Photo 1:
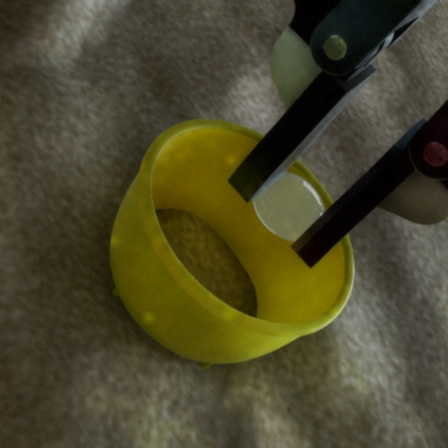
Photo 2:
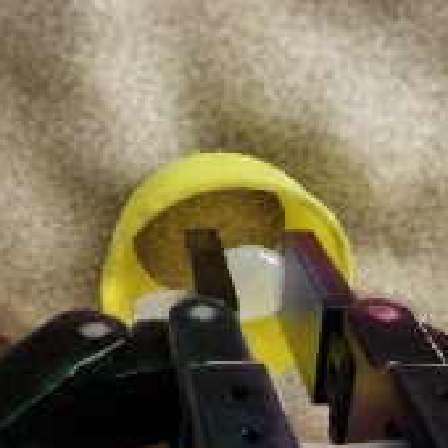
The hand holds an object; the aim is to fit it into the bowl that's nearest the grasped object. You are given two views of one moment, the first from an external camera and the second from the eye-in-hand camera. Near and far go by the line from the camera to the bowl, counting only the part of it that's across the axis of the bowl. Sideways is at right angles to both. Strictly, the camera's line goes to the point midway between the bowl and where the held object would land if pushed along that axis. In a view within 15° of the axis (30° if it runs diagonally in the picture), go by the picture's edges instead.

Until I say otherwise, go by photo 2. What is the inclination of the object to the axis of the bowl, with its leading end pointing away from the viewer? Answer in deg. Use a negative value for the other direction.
-1
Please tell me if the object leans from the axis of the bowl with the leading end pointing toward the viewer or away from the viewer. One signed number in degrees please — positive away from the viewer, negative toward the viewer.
-1
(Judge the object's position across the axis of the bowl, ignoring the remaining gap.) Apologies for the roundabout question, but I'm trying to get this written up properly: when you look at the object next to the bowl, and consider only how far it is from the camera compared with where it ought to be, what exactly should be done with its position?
Move it farther from the camera
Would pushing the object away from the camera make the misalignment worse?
No
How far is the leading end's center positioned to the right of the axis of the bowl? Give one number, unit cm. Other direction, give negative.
+0.50
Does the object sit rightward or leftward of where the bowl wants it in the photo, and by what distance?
Rightward, 5.0 mm
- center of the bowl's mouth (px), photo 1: (253, 220)
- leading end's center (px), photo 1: (281, 213)
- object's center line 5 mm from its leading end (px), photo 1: (293, 201)
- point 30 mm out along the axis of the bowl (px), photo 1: (330, 146)
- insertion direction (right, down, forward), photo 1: [-0.52, 0.49, 0.70]
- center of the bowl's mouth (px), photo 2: (227, 292)
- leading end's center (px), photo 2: (245, 275)
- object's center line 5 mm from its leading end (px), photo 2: (248, 287)
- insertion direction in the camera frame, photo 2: [-0.04, -0.48, 0.88]
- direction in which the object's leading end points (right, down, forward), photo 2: [-0.01, -0.51, 0.86]
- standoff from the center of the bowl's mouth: 0.25 cm
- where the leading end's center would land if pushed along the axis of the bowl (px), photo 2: (243, 269)
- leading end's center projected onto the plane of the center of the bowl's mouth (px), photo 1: (275, 218)
